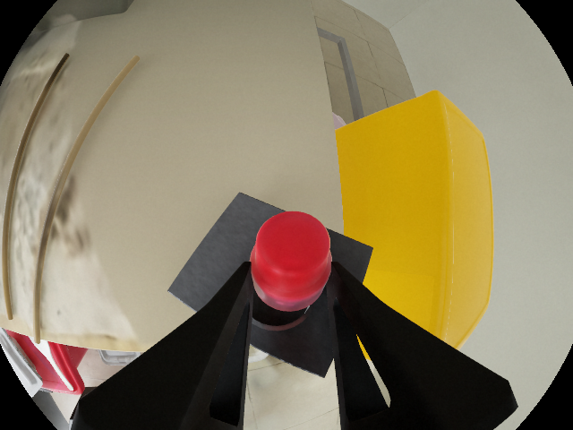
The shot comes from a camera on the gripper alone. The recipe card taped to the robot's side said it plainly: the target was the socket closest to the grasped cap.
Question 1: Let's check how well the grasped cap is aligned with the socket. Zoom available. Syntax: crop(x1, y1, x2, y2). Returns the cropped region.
crop(220, 190, 410, 380)
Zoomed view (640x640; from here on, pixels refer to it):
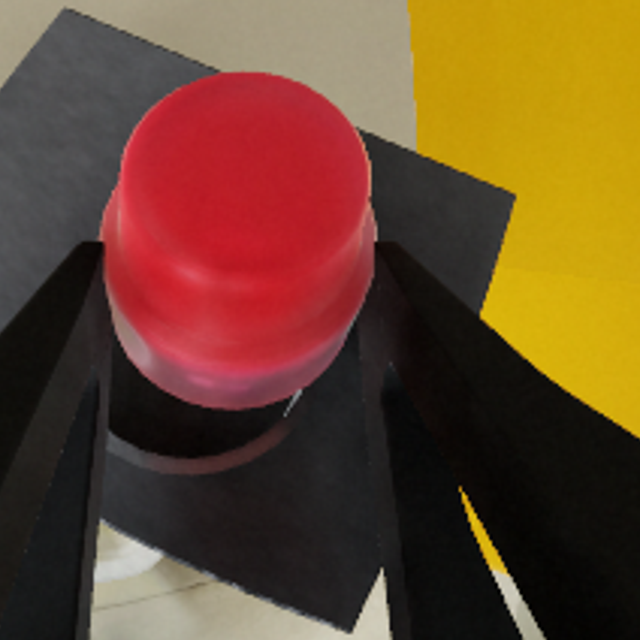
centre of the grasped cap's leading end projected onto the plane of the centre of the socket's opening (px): (232, 298)
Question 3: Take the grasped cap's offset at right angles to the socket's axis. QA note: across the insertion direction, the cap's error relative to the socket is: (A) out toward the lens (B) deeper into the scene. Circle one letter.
B
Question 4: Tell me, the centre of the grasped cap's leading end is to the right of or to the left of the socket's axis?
right
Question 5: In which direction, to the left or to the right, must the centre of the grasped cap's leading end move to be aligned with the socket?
left
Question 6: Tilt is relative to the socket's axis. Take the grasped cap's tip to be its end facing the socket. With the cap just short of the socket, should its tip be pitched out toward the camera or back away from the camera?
Back away from the camera
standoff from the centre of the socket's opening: 3.8 mm
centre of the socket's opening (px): (190, 331)
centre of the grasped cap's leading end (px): (233, 289)
